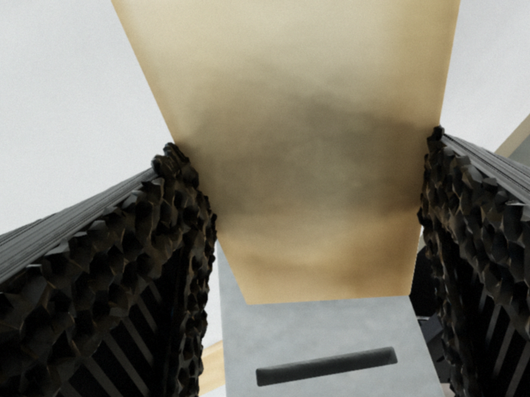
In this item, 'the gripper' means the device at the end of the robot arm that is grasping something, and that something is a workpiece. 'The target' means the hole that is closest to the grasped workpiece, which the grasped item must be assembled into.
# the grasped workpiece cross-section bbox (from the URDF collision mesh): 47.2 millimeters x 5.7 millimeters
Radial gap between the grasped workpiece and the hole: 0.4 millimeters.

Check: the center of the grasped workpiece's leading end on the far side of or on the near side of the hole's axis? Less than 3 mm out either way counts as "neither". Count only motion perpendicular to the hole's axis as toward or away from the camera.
far side

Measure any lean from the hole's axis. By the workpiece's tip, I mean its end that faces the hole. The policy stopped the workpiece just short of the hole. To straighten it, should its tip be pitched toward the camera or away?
Its tip should be pitched toward the camera.

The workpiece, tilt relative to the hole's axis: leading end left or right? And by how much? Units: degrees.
right, 5°

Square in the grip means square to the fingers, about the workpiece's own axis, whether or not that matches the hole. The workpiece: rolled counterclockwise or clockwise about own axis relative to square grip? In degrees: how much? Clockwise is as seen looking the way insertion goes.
0°

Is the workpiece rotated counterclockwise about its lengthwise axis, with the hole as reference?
no

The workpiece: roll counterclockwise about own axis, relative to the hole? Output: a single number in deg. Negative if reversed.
-9

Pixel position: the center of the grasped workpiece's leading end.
[327, 292]

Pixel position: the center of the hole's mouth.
[327, 365]

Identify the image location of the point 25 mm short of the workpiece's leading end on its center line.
[320, 243]

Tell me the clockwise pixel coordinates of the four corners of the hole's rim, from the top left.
[255, 368], [393, 346], [398, 363], [257, 387]

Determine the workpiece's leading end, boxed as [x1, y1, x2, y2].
[246, 279, 410, 306]

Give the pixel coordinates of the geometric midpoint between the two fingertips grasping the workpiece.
[311, 168]

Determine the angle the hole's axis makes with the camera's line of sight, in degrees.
25°

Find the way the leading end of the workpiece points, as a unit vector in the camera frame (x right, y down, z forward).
[0.09, 0.55, 0.83]

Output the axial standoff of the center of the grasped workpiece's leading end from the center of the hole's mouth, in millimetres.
34 mm

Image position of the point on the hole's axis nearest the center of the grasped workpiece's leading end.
[329, 313]

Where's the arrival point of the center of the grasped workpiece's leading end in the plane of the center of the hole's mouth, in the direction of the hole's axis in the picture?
[325, 347]
